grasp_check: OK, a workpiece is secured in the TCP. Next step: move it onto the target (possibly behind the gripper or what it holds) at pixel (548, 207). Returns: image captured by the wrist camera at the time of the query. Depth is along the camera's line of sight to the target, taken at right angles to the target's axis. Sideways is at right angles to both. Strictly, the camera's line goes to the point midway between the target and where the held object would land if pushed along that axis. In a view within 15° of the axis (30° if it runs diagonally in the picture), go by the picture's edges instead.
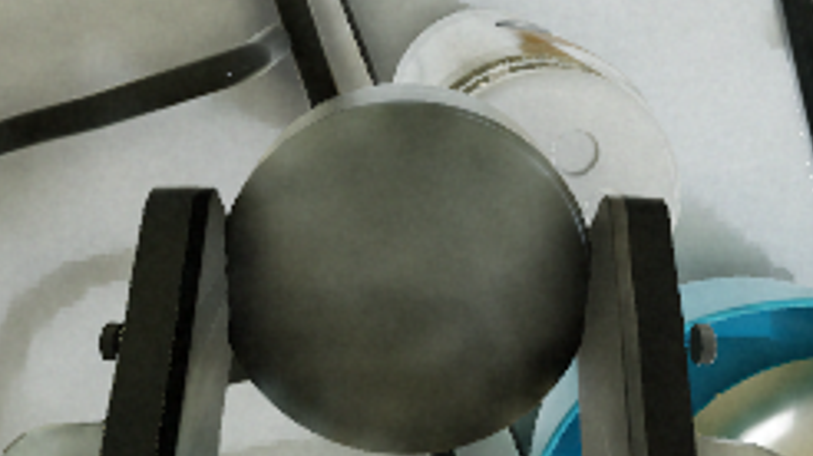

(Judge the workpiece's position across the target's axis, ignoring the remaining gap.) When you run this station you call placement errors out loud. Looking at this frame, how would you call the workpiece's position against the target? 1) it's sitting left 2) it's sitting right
1
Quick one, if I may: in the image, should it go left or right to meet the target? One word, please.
right
